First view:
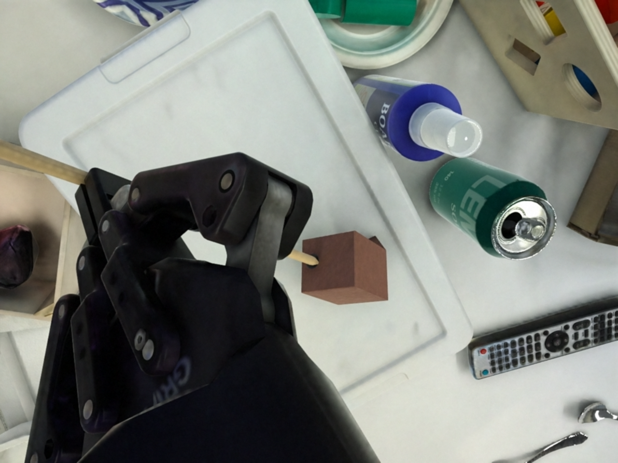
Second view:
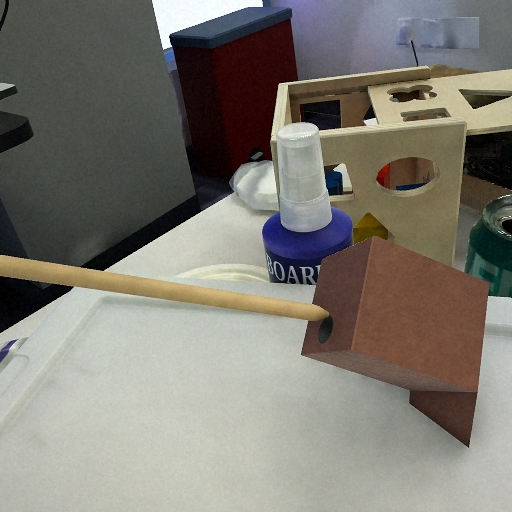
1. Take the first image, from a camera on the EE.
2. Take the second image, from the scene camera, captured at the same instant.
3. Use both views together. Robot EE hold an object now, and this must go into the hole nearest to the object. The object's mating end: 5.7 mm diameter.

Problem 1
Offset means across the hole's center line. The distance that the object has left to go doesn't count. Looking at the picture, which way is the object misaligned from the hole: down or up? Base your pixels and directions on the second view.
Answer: Up
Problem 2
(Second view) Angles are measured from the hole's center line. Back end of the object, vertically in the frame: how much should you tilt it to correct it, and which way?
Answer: 10°, up
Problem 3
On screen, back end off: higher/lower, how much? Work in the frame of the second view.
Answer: Lower, 10°
